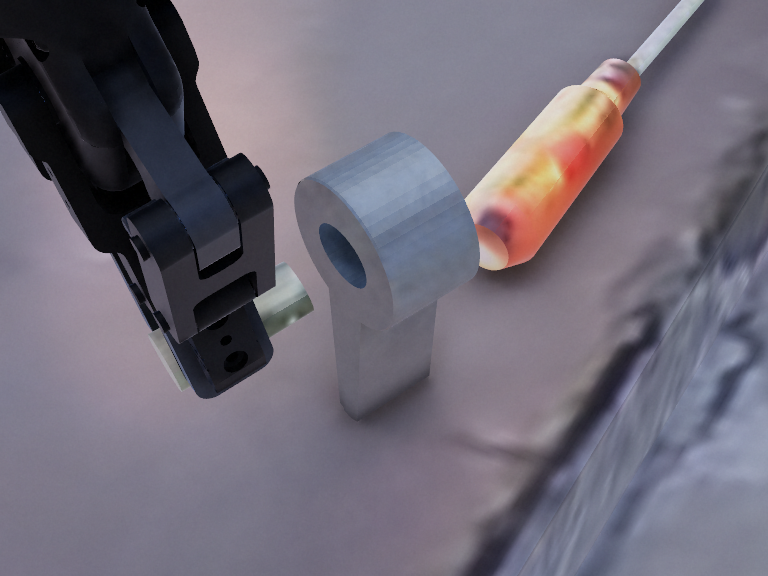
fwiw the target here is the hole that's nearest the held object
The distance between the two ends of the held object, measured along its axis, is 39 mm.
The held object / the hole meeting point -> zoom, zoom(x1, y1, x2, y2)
zoom(70, 140, 410, 480)
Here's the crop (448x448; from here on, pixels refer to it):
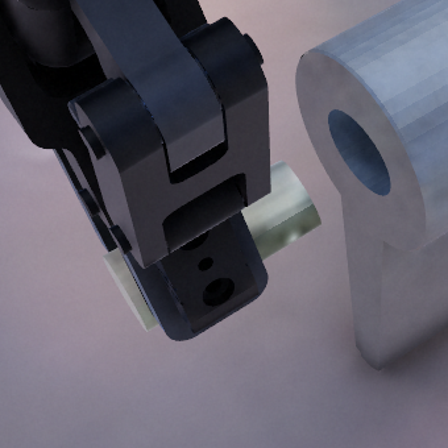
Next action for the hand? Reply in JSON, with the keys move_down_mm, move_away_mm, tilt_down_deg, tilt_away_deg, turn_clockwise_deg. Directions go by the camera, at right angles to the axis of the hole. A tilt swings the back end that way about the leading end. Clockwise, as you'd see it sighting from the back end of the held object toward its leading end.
{"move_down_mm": -1.2, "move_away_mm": -1.4, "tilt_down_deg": 0, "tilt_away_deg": -10, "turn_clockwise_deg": 0}
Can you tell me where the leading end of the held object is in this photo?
[300, 192]
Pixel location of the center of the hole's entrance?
[359, 152]
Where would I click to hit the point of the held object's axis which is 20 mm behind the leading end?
[211, 243]
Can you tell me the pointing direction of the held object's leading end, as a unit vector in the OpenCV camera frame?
[0.85, -0.49, 0.21]
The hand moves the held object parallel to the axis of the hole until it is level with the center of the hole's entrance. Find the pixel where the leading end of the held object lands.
[359, 159]
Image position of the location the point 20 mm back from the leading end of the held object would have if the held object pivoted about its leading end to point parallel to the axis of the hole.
[214, 242]
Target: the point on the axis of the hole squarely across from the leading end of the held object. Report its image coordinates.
[299, 186]
